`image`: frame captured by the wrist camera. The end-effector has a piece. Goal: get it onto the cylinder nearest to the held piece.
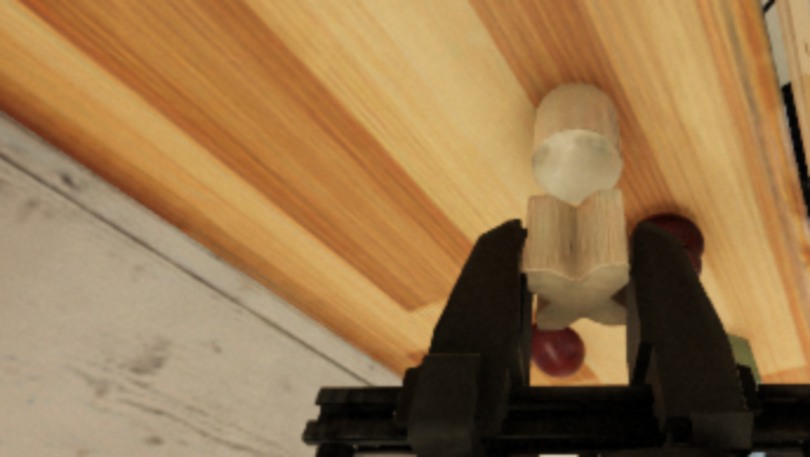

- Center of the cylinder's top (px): (577, 168)
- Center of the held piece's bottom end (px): (579, 225)
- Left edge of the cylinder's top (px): (531, 169)
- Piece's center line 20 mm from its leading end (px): (579, 285)
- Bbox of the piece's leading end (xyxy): [526, 186, 625, 259]
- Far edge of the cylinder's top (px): (577, 204)
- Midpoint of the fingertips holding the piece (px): (579, 251)
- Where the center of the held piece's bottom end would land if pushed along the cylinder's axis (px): (578, 164)
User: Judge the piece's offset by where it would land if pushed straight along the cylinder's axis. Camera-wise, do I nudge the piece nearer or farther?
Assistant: farther
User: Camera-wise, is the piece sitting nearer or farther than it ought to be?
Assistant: nearer
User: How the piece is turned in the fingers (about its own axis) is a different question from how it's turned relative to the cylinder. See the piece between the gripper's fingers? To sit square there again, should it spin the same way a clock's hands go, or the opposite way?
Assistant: It should spin the same way as a clock's hands, by 7°.
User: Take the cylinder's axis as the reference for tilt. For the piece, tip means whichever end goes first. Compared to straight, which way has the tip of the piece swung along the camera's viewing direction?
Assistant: Toward the camera
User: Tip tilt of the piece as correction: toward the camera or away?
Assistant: As correction, the tip should be tilted 4° away from the camera.
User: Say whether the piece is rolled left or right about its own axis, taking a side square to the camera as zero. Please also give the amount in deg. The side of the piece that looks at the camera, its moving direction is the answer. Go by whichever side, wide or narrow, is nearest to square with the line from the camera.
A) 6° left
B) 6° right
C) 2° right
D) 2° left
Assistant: A
